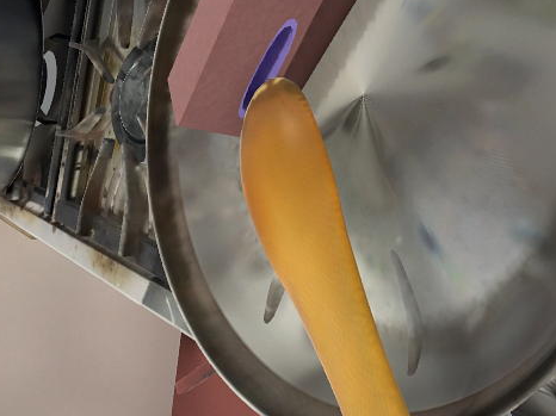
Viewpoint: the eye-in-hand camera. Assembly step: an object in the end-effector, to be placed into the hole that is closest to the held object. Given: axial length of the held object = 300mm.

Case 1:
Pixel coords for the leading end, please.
(254, 99)
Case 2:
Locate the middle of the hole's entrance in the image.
(267, 70)
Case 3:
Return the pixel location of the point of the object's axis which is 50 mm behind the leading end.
(292, 199)
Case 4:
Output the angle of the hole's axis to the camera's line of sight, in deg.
37°
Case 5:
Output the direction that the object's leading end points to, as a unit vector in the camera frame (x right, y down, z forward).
[-0.28, -0.56, 0.78]
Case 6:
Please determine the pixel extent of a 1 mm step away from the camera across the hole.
2.0
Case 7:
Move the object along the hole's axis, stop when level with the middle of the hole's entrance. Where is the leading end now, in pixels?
(243, 70)
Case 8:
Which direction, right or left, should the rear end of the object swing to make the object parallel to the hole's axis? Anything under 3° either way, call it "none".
none
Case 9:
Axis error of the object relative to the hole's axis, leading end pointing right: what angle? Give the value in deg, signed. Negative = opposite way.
0
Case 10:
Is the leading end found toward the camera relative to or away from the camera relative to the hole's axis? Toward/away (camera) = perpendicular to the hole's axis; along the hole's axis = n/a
toward
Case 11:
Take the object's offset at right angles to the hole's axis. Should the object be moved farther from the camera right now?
Yes
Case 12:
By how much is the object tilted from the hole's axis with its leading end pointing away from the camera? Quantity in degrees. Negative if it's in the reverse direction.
-1
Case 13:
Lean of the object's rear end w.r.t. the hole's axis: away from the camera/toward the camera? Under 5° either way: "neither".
neither
